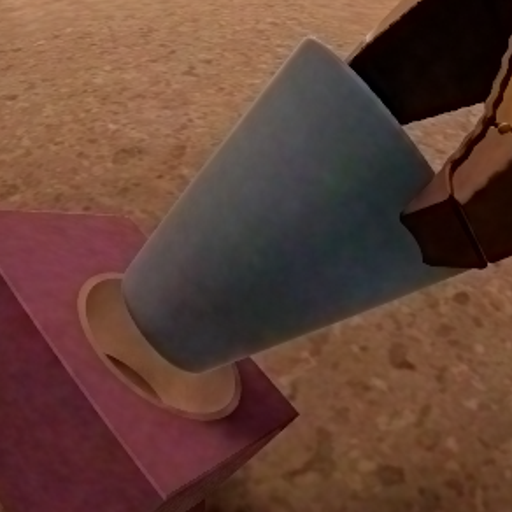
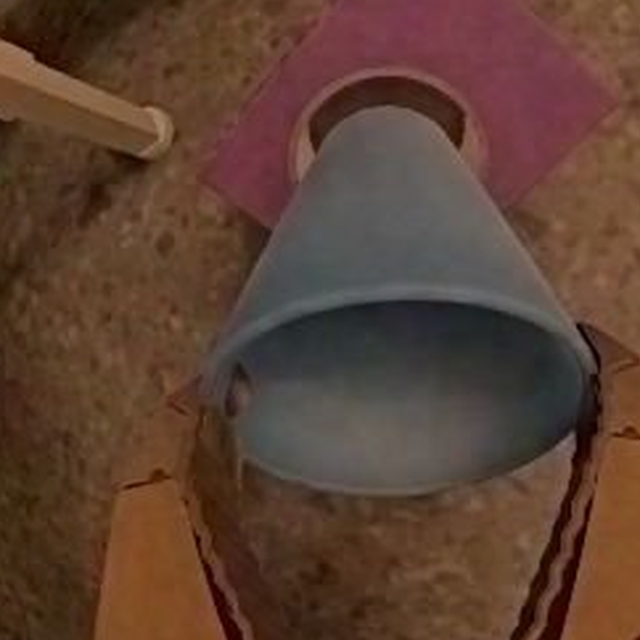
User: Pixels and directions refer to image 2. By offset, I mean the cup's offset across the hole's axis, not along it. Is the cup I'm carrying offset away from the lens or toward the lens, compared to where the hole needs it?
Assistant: It's offset toward the lens.
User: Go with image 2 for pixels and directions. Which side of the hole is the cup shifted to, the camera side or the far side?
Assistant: The camera side, 4.6 mm.
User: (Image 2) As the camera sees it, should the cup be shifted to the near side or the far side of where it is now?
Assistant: the far side
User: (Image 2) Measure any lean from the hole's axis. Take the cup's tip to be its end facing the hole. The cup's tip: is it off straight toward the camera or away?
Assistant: Toward, by 13°.
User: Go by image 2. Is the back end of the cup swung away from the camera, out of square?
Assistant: Yes
